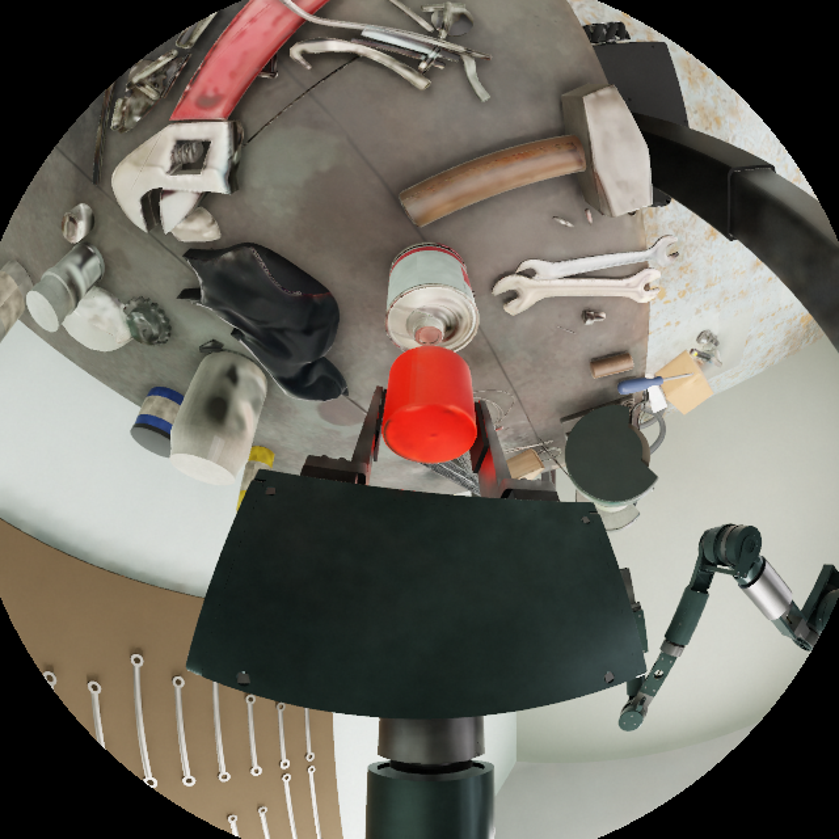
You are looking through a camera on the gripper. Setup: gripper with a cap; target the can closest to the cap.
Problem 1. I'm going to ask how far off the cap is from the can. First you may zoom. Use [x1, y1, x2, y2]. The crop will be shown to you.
[320, 290, 530, 500]
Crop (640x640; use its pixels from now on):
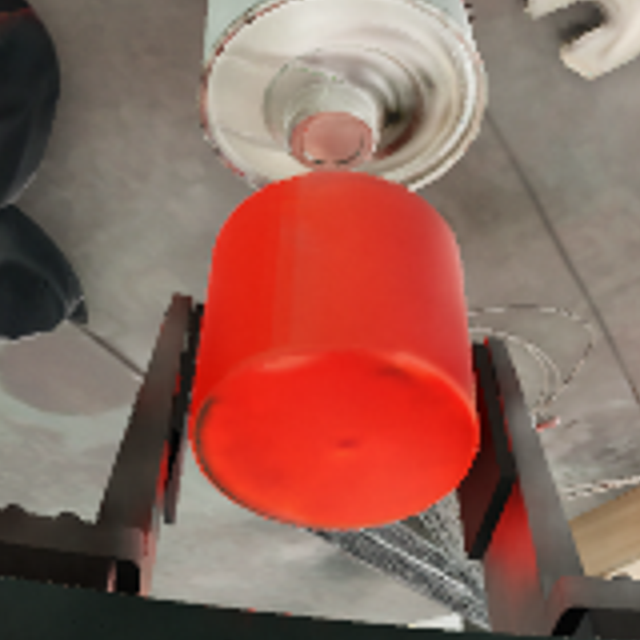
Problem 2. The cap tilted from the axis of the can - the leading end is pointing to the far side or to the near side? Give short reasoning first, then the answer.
If it were straight, the cap would be seen about 49° from end-on
It's seen about 40° from end-on
Its back end leans 49 - 40 = 9° to the near side, so its leading end points to the far side
Answer: Far side
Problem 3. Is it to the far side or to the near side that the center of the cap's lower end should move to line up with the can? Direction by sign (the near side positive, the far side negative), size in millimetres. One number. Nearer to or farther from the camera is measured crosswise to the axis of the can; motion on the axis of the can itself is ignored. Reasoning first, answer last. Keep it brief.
Leading end at [336, 273], can at [332, 143]
Gap along the axis ≈ 30.6 mm
Pushed straight on, it lands at [330, 180]
Its miss has a component of 37.0 px to the far side
Scale that way ≈ 3.02 px/mm
Offset = 37.0 / 3.02 = 12.3 mm
Answer: 12.3
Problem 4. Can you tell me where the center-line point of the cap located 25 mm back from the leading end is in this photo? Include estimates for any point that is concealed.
[334, 351]
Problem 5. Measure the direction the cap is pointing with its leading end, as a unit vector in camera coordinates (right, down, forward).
[0.03, -0.74, 0.67]
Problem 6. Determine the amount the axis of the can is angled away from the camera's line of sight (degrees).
41
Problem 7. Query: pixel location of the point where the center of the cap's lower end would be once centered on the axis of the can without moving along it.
[337, 236]
